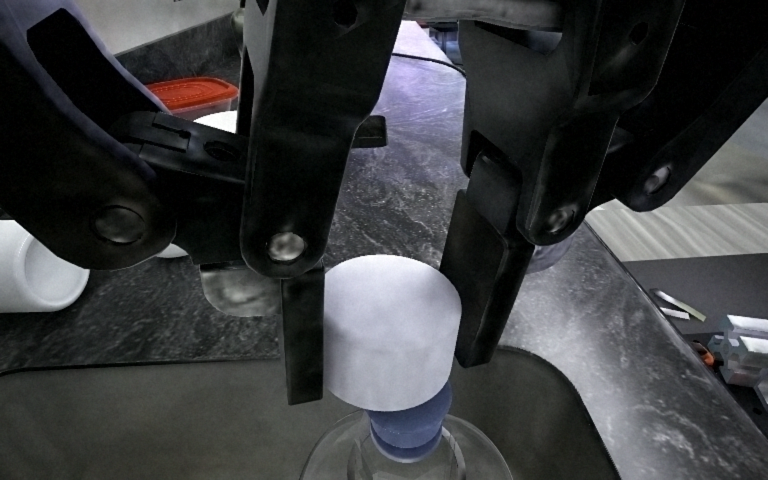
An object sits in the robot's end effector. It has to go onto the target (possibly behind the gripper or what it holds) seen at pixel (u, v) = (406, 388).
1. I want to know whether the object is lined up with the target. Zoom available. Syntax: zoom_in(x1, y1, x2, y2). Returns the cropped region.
zoom_in(260, 210, 530, 480)
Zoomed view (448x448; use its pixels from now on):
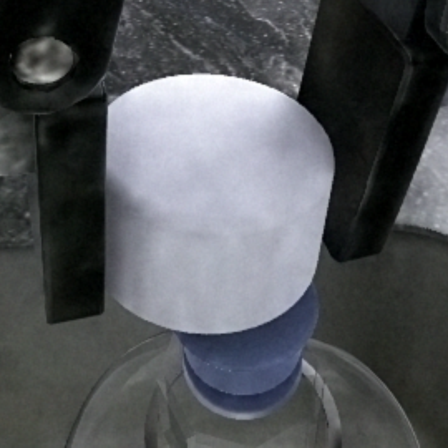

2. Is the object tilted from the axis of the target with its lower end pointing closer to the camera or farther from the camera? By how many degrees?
Closer, 4°

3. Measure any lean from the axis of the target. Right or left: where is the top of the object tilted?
right

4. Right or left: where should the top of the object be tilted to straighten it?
left

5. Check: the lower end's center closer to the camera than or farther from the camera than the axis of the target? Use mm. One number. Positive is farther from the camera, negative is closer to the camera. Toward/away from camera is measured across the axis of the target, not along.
6

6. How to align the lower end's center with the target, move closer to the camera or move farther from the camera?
Closer
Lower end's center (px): [203, 236]
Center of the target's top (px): [242, 296]
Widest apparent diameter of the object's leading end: 230 px
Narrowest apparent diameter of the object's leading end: 171 px
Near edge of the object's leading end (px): [203, 335]
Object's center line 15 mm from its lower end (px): [211, 152]
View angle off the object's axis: 45°
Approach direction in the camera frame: [0.03, 0.83, 0.56]
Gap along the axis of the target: 5 mm
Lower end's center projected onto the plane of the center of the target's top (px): [204, 259]
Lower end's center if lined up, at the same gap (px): [242, 273]
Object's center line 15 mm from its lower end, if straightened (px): [199, 157]
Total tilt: 7°
